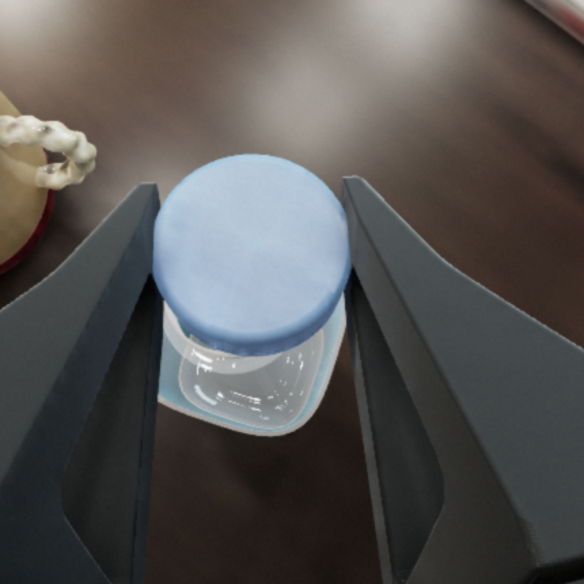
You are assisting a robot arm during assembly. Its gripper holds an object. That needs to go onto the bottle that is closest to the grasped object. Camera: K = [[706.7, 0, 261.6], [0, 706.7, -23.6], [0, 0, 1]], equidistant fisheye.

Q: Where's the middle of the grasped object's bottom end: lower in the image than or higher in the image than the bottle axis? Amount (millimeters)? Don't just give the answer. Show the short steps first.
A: Bottom at (253, 268), bottle at (225, 290)
Gap along the axis ≈ 27.1 mm
Pushed straight on, it lands at (258, 297)
Its miss has a component of 7.0 px down in the image
Scale that way ≈ 4.68 px/mm
Offset = 7.0 / 4.68 = 1.5 mm
Answer: 1.5 mm lower
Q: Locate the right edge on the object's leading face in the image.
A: (344, 266)
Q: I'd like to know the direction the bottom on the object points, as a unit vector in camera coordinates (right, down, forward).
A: [0.01, 0.60, 0.80]
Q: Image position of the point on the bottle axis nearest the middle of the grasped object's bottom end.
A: (214, 259)
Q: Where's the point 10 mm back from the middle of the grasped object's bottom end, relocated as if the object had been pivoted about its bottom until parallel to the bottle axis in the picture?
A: (251, 253)
